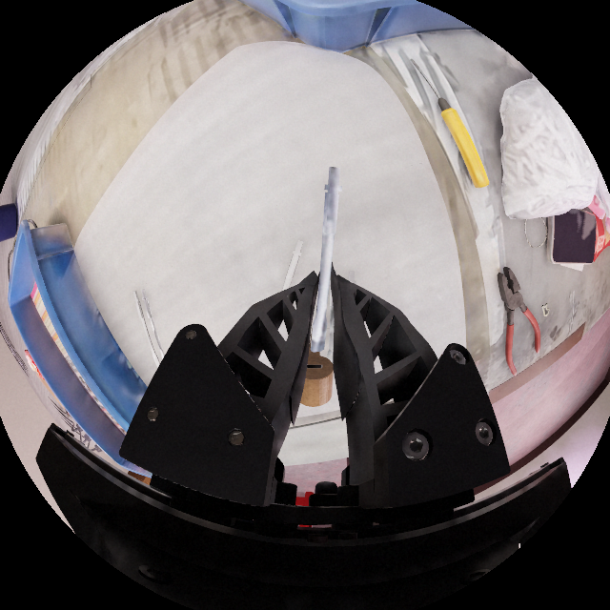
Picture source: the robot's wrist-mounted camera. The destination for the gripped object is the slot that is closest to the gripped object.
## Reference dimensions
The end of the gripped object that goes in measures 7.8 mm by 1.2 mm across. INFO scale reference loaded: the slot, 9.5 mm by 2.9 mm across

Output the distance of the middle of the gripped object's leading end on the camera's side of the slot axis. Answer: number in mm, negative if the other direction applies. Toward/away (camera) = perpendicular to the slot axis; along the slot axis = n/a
3

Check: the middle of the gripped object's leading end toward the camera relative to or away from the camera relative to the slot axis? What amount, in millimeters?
Toward, 3 mm

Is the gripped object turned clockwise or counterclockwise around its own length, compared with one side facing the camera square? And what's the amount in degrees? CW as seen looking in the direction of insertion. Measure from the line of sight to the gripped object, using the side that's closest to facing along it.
Can't tell exactly from this view: probably between 1.0 deg clockwise and 29.0 deg counterclockwise. I'd look again from closer, or from another side.

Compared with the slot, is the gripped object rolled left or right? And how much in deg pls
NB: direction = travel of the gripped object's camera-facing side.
Hard to tell from this view: somewhere between 1.0 deg right and 31.0 deg right. I'd look again from closer, or from another side.

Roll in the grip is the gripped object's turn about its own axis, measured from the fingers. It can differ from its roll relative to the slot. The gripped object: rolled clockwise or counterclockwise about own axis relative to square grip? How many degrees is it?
Unclear from this view: somewhere between 11.0 deg clockwise and 19.0 deg counterclockwise. A closer look or another angle would help.

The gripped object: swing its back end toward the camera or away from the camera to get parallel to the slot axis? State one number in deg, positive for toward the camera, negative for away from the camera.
-6.8

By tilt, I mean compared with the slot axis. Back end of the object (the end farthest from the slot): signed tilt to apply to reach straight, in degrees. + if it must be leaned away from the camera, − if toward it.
6.8°

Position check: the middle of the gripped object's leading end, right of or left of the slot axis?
Right

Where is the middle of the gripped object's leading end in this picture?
(317, 351)

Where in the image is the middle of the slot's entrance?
(313, 366)

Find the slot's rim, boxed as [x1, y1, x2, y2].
[305, 364, 321, 367]

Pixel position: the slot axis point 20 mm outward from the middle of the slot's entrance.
(313, 338)

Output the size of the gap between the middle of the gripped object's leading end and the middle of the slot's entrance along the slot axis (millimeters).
13 mm

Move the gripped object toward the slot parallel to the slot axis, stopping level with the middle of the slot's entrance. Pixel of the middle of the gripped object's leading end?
(317, 369)

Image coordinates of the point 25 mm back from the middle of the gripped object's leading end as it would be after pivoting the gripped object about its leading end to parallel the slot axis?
(317, 310)
